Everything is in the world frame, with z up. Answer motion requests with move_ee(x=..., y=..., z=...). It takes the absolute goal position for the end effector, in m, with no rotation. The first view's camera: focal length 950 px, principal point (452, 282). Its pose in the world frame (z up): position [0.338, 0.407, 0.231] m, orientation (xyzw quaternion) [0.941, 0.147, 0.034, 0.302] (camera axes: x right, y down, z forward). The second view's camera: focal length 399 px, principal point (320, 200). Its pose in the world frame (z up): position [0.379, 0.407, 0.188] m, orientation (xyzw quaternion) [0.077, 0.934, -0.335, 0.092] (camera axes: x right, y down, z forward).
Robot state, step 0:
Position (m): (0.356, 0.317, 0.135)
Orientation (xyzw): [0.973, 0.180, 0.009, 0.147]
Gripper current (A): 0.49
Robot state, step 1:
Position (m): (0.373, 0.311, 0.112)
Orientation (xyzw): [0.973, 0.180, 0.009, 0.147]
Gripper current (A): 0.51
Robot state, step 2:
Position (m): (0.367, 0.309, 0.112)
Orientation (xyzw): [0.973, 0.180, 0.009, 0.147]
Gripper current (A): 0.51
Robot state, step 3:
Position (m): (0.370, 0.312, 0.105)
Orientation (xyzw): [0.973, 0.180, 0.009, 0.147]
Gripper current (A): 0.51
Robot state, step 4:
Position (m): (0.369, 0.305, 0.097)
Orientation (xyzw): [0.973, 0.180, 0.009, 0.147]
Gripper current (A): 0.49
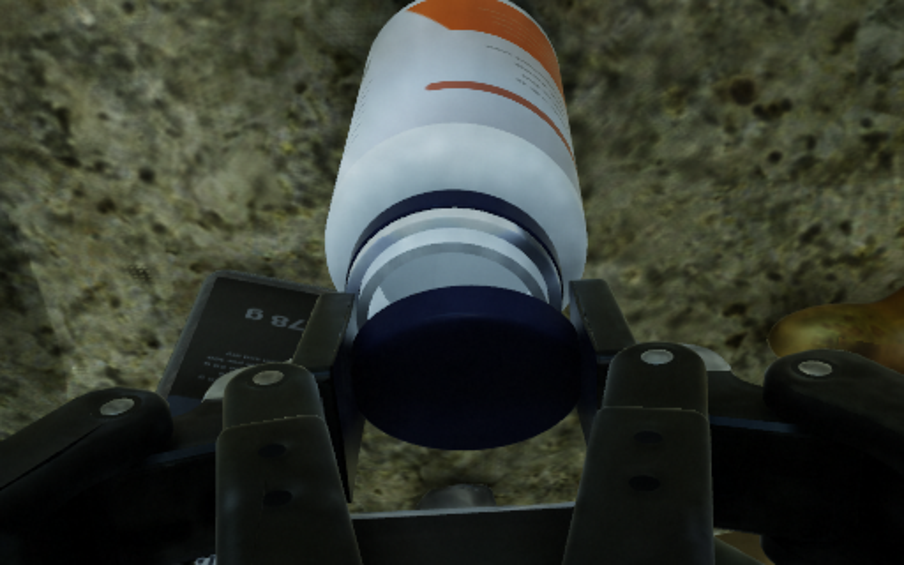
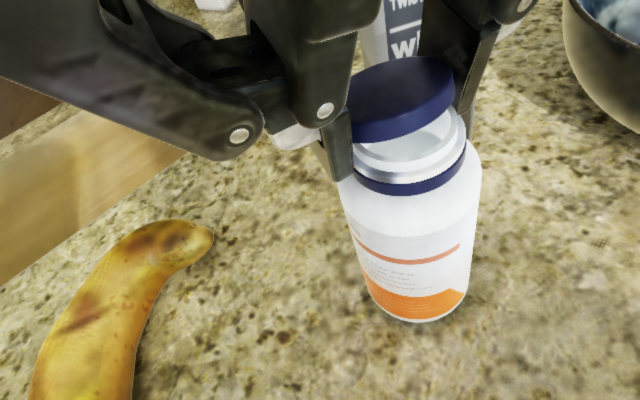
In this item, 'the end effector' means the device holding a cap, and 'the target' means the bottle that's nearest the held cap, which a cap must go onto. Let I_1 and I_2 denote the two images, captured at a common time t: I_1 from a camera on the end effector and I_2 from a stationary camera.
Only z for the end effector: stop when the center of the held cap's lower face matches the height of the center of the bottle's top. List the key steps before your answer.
Now at (0.369, 0.305, 0.097)
Move by (0.000, 0.000, -0.006)
x: 0.369 + 0.000 = 0.369
y: 0.305 + 0.000 = 0.305
z: 0.097 - 0.006 = 0.091
Final answer: move_ee(x=0.369, y=0.305, z=0.091)

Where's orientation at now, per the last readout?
[0.973, 0.180, 0.009, 0.147]
